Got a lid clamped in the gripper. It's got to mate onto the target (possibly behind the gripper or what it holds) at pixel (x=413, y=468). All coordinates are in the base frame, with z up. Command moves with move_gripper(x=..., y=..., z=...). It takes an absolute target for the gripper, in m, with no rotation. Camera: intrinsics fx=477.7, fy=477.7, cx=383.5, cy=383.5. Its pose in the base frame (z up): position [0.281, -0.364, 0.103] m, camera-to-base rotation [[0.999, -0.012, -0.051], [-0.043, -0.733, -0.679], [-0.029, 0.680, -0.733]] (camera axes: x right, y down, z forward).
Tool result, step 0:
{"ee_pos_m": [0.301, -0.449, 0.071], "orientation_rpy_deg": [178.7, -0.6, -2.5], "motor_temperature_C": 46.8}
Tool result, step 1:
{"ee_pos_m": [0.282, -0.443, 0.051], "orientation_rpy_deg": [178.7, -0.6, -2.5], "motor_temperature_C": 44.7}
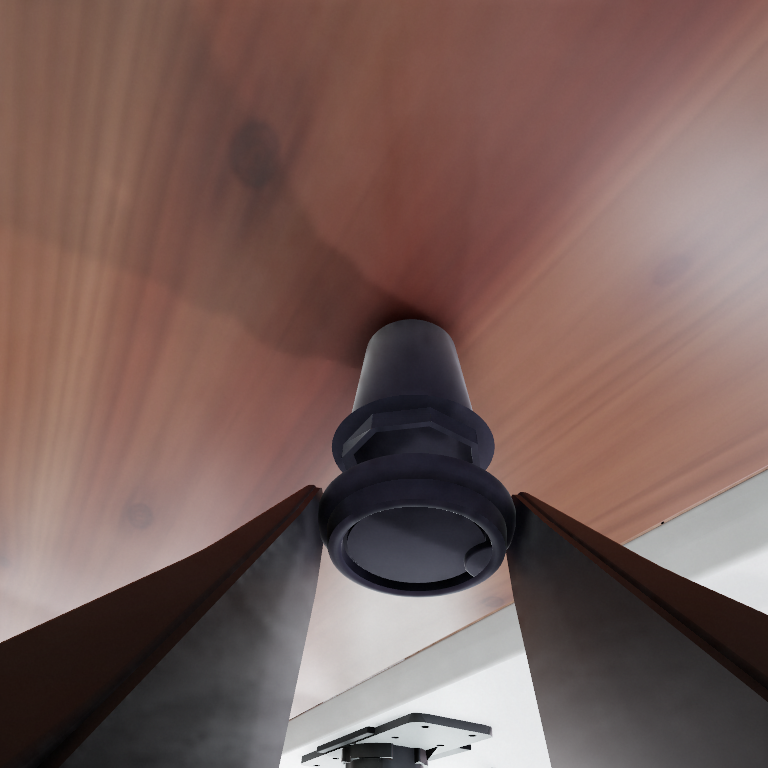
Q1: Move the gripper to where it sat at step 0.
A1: move_gripper(x=0.301, y=-0.449, z=0.071)

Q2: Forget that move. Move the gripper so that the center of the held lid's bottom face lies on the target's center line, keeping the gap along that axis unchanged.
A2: move_gripper(x=0.282, y=-0.447, z=0.051)
